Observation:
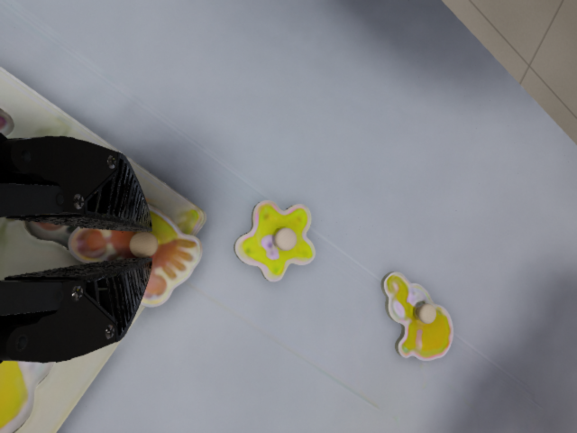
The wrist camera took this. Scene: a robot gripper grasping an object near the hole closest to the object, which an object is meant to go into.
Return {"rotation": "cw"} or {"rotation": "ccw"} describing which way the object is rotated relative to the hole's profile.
{"rotation": "cw"}

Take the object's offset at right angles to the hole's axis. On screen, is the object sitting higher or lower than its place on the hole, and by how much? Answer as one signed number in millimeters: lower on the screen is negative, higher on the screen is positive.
-12.8 mm

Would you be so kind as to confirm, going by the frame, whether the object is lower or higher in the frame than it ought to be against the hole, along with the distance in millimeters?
Lower, 12.8 mm

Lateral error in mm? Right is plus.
19.6 mm

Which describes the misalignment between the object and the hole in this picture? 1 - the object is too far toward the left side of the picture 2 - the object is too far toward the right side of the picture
2
